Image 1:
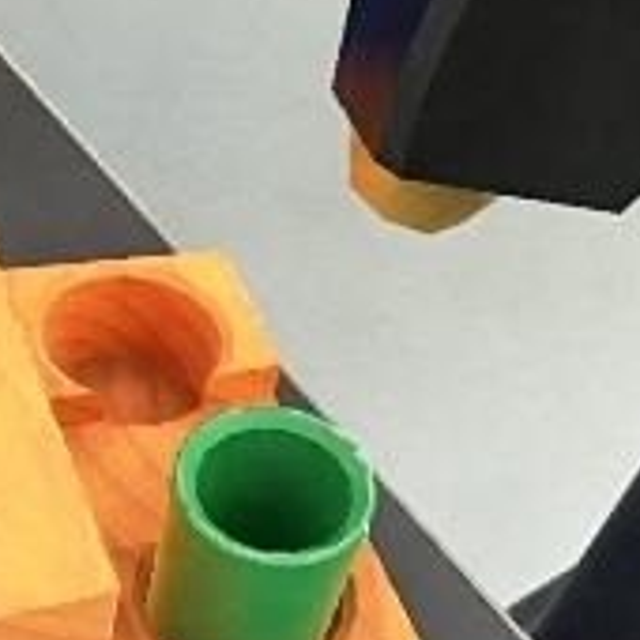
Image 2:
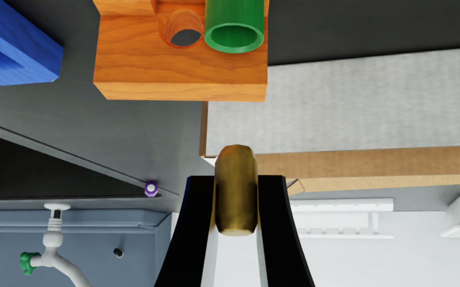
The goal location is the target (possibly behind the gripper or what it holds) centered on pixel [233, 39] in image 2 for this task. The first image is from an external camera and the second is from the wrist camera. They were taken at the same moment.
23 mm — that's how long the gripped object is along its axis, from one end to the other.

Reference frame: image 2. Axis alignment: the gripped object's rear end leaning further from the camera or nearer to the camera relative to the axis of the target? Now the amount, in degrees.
nearer, 9°
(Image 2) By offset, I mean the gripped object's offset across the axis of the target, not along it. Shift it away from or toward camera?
Away
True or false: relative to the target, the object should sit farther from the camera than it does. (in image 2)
True
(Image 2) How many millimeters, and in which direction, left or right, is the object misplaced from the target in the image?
2 mm, right
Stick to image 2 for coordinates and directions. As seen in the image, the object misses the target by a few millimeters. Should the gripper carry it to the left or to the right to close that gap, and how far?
To the left, 2 mm
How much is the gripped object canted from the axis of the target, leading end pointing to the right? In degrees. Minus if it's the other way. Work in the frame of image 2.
-1
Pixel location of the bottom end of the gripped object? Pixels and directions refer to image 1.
(403, 194)
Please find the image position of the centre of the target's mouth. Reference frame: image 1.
(277, 480)
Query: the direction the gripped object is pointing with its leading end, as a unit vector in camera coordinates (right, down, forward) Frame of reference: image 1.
[-0.48, 0.63, 0.62]
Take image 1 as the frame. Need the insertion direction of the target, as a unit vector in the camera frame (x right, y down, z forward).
[-0.35, 0.62, 0.70]
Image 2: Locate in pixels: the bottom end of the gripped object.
(237, 150)
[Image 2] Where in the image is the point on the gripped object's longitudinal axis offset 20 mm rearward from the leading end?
(236, 221)
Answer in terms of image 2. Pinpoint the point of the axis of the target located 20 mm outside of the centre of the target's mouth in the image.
(232, 102)
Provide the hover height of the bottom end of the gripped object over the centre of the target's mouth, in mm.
35 mm
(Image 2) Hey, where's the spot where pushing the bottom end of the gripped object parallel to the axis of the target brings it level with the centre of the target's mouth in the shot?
(239, 36)
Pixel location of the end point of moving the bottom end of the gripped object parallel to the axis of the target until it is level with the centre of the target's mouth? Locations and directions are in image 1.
(306, 490)
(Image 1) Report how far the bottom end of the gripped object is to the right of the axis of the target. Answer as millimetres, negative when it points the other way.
3
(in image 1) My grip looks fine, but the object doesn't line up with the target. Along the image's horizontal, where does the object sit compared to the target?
To the right of it.
